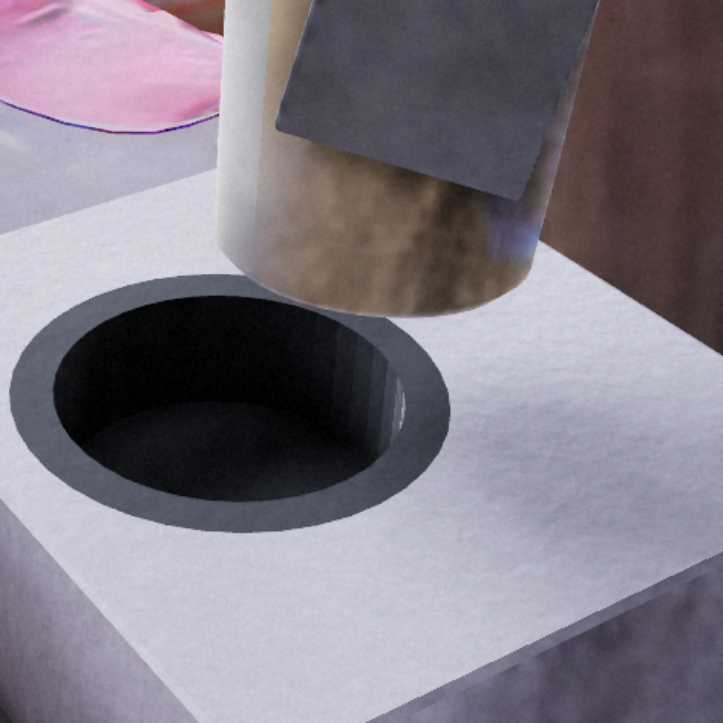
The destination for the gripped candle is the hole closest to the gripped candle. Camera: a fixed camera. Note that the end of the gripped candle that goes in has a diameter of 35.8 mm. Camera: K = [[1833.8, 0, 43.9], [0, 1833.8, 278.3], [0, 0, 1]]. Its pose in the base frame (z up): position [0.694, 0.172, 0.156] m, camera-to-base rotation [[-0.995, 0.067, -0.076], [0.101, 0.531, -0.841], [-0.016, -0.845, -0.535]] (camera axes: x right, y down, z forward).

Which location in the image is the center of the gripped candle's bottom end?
[368, 260]
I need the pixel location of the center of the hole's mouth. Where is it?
[227, 390]
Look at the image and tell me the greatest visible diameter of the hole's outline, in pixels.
351
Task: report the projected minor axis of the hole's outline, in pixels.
205
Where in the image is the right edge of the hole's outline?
[405, 404]
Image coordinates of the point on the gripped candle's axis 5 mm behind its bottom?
[373, 218]
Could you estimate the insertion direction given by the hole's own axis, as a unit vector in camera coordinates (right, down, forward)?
[0.02, 0.84, 0.54]
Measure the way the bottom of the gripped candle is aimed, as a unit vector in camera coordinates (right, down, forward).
[-0.04, 0.92, 0.39]
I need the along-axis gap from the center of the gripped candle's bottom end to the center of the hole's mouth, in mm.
16
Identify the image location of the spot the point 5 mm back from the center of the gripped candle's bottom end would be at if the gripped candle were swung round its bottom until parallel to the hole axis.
[372, 221]
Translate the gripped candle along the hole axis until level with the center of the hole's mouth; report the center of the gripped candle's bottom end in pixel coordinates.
[357, 383]
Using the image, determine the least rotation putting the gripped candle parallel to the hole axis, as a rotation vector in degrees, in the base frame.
[-9, 4, 0]
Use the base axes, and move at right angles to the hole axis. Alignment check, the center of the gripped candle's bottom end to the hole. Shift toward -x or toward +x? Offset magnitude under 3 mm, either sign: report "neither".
+x
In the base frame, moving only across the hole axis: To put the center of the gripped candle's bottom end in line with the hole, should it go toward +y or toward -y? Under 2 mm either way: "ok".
ok
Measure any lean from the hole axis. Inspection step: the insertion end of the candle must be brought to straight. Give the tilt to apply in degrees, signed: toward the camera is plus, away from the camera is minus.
-10°
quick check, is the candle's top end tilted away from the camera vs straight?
yes
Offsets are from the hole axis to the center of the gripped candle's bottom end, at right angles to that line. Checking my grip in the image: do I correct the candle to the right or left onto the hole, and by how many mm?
Left, 15 mm
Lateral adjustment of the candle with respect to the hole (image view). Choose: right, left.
Left
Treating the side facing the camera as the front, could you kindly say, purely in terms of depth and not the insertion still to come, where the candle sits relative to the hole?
Behind it
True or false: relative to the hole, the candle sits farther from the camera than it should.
True
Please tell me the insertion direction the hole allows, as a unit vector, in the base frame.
[0.00, 0.00, -1.00]
